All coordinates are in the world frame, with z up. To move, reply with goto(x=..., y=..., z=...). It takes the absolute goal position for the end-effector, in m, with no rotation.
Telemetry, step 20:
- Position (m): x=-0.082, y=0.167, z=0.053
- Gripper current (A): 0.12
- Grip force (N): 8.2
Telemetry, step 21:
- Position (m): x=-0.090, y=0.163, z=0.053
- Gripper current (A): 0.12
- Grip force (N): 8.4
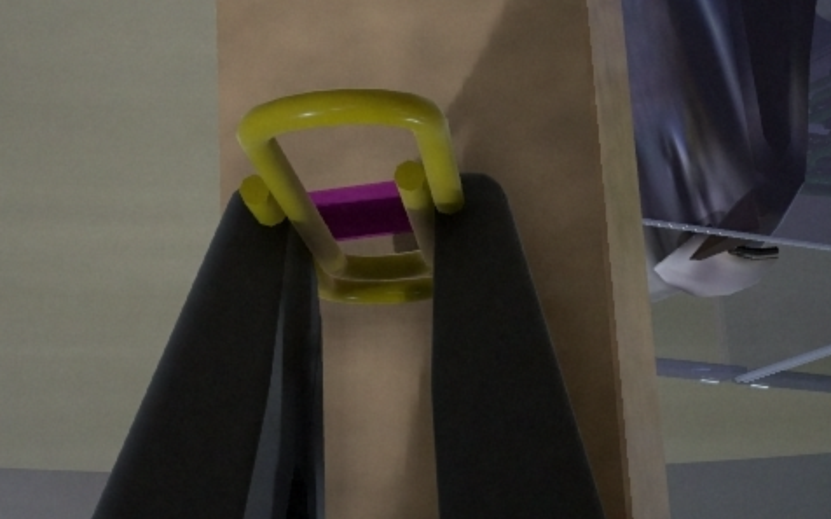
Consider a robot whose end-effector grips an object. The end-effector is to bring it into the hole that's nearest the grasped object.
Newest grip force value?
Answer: 8.4 N
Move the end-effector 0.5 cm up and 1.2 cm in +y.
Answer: goto(x=-0.090, y=0.175, z=0.058)
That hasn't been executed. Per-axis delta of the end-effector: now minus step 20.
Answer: x=-0.008, y=-0.004, z=0.000
